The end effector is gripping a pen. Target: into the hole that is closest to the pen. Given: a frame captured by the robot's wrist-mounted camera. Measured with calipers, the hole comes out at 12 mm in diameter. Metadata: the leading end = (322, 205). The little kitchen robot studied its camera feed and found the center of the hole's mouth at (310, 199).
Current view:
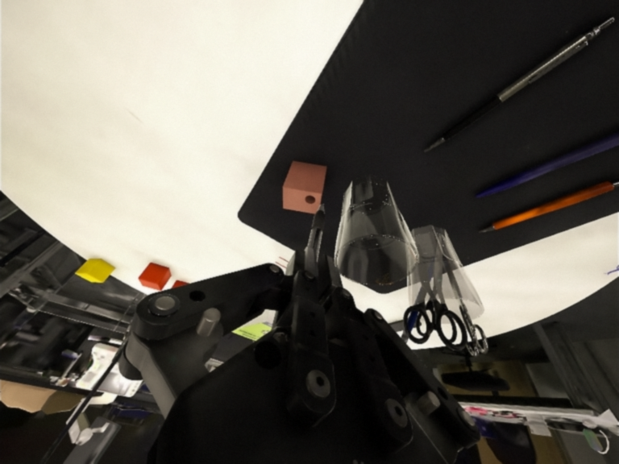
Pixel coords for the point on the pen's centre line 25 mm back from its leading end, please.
(318, 221)
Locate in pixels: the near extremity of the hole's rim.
(310, 195)
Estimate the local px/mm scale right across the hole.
0.9
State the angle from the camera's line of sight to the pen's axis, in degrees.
36.2
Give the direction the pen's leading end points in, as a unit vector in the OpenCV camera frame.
[0.16, -0.68, 0.72]
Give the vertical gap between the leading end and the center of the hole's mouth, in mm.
24.7
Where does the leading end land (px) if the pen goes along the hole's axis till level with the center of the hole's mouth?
(324, 189)
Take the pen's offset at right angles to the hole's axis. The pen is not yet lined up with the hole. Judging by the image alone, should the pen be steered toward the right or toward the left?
Toward the left
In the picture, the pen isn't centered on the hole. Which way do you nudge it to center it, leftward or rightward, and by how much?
Leftward, 13.6 mm
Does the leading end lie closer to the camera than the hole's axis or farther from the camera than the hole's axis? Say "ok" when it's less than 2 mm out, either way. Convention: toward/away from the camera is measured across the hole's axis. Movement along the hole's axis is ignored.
Closer
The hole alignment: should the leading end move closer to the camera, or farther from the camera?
Farther
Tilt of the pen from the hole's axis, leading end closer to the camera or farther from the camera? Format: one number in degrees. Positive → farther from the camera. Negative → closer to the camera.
5.4
